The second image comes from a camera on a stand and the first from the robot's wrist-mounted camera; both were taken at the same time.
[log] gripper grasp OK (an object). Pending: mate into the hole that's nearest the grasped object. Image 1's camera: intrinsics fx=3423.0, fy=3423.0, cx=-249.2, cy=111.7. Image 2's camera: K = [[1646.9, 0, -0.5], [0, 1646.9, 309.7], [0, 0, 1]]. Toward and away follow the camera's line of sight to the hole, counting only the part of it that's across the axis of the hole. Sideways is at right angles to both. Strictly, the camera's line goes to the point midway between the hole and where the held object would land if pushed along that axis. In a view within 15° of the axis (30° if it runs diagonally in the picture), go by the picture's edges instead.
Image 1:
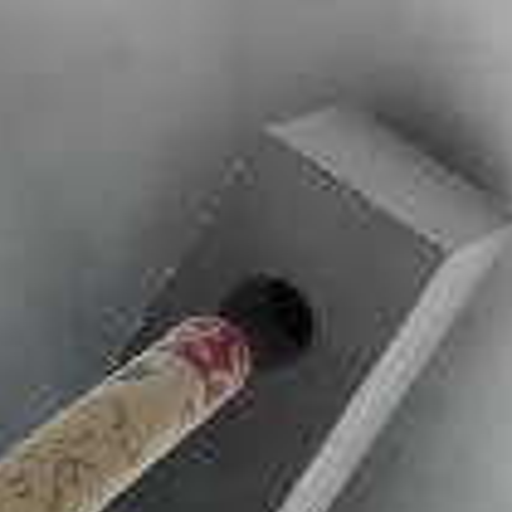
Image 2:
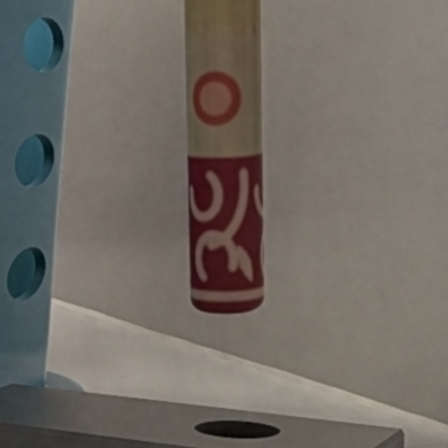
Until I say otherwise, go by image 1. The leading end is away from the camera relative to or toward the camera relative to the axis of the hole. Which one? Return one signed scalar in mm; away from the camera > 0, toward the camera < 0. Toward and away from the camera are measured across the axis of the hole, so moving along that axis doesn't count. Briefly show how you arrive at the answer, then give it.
Image 1: leading end at (211, 355), hole at (265, 324)
Image 2: leading end at (227, 309), hole at (237, 429)
Let g be the gap along the axis, d the offset away from image 1's camera, and s the offset downward in image 1
s ≈ 0.4 mm
In image 1 it looks 5.2 mm out along the axis: 0.31 g + 0.95 d = 5.2
In image 2 it looks 11.8 mm out along the axis: 0.98 g + 0.16 d - 0.14 s = 11.8
Solving: g = 11.8 mm, d = 1.6 mm
=> 1.6
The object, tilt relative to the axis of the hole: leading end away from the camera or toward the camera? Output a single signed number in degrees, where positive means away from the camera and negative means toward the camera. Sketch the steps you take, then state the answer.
If it were straight, the object would be seen about 19° from end-on
It's seen about 19° from end-on
Its back end leans 19 - 19 = 0°
=> 0
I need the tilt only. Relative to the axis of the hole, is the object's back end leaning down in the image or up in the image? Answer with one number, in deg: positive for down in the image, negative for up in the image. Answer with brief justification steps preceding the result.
Leading end at (211, 355)
50 mm back along its center line: (32, 499)
If it were straight, that would be at (7, 456)
The difference has a component of 49.7 px down in the image
At about 14.13 px/mm, that's 49.7 / 14.13 = 3.5 mm
Its back end leans asin(3.5 / 50) = 4° that way, so its leading end points up in the image
=> 4
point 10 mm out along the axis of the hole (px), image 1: (232, 340)
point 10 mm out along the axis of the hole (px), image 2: (240, 330)
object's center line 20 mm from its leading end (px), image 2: (224, 107)
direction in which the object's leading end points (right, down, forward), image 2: [0.04, 0.98, 0.18]
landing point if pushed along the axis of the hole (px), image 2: (223, 426)
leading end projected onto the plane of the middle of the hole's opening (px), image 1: (250, 336)
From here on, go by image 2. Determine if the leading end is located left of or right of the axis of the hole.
left
